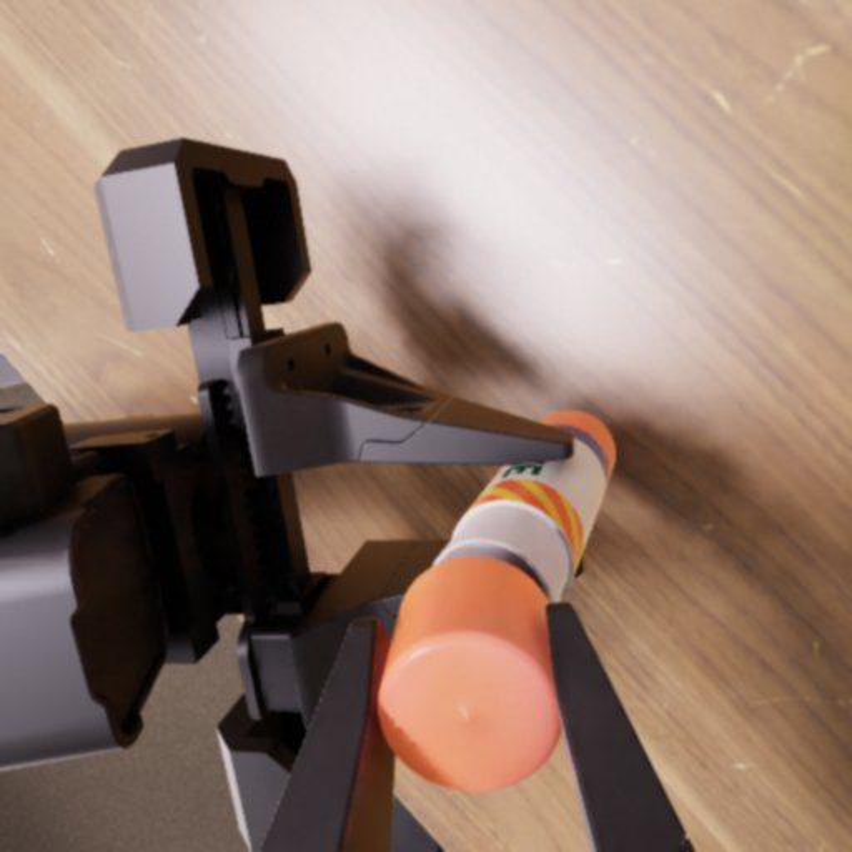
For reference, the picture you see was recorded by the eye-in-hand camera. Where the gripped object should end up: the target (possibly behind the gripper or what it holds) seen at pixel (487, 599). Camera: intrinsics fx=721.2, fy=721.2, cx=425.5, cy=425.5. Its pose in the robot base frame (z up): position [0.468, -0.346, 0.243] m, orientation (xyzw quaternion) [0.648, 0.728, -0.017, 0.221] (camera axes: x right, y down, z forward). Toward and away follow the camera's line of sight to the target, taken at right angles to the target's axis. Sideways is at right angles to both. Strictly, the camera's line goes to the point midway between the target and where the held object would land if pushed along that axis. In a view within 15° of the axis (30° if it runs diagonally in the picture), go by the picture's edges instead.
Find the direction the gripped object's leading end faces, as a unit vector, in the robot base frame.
[0.03, -0.24, -0.97]
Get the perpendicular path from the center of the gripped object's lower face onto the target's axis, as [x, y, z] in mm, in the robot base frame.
[0.0, -0.5, 0.0]
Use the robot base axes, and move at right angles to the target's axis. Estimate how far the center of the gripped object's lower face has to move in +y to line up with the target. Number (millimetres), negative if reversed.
-0.5
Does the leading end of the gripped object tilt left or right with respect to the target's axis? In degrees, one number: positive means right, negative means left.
-13
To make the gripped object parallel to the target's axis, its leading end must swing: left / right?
Right
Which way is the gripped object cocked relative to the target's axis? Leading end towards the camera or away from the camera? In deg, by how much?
7° away
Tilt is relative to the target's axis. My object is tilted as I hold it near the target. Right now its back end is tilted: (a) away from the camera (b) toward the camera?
b
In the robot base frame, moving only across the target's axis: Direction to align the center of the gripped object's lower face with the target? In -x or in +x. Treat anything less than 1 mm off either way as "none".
none
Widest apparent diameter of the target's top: 133 px
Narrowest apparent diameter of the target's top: 111 px
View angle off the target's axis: 33°
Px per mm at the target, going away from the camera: 4.5
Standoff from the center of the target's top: 9.7 mm
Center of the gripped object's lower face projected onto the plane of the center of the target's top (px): (490, 600)
